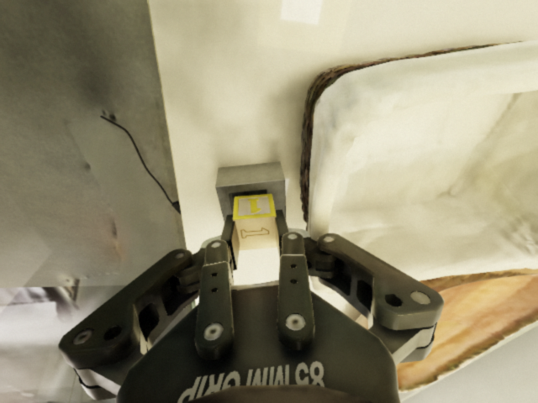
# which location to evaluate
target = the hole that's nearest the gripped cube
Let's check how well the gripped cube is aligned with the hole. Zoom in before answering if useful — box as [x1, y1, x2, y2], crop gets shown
[190, 180, 290, 280]
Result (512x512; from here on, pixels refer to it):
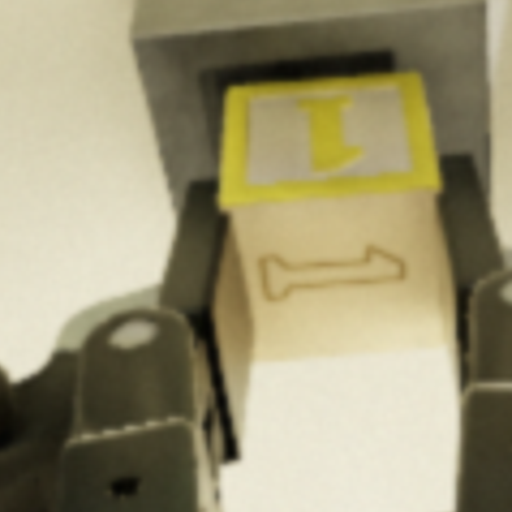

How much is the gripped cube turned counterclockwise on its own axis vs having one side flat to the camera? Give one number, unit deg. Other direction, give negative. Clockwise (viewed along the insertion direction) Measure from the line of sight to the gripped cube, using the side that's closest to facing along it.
2

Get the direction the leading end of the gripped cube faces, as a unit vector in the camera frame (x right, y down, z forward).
[-0.08, -0.55, 0.83]

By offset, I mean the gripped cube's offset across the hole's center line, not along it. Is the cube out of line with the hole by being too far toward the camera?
No

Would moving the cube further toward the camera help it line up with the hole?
Yes

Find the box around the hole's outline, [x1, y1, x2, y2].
[195, 48, 409, 219]

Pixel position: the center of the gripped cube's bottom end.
(330, 156)

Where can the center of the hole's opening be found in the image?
(307, 138)

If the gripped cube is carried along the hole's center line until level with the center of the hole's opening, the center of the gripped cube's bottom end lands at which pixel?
(329, 145)

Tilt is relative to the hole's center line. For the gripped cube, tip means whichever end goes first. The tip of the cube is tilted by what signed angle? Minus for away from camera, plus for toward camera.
-4°

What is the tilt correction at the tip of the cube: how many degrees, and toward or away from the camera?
4° toward the camera

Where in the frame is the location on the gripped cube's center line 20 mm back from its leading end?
(334, 236)

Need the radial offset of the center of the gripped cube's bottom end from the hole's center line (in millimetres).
4
